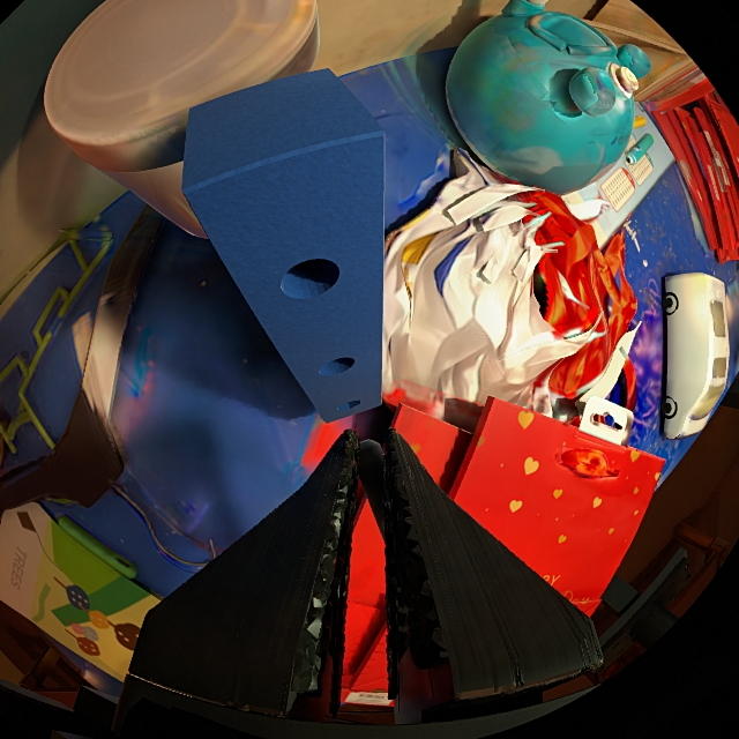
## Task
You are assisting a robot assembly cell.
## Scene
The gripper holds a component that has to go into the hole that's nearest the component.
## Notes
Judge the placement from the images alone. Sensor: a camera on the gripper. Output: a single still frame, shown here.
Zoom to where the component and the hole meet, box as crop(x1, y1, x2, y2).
crop(220, 350, 430, 560)
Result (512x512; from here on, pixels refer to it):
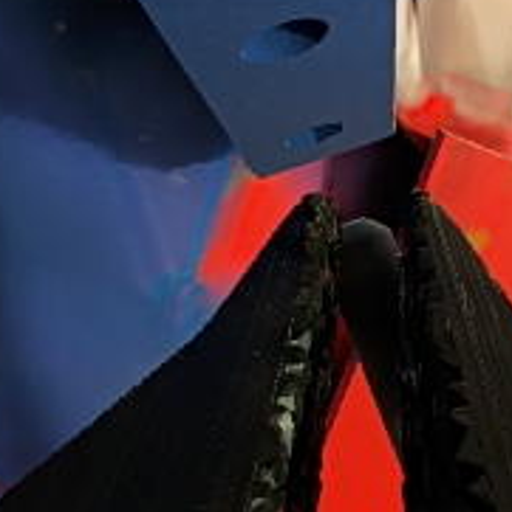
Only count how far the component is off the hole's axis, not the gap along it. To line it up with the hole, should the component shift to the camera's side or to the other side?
the other side
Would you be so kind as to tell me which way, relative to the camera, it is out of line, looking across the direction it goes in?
Toward the camera
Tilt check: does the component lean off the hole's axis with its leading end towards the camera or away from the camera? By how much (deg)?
towards, 15°
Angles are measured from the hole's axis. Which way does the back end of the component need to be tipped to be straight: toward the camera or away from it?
The back end needs to be tipped toward the camera.
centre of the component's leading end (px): (347, 224)
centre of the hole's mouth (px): (284, 41)
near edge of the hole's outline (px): (278, 23)
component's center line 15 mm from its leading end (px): (387, 332)
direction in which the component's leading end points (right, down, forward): [-0.34, -0.94, 0.09]
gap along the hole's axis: 28 mm
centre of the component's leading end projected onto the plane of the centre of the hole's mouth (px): (280, 30)
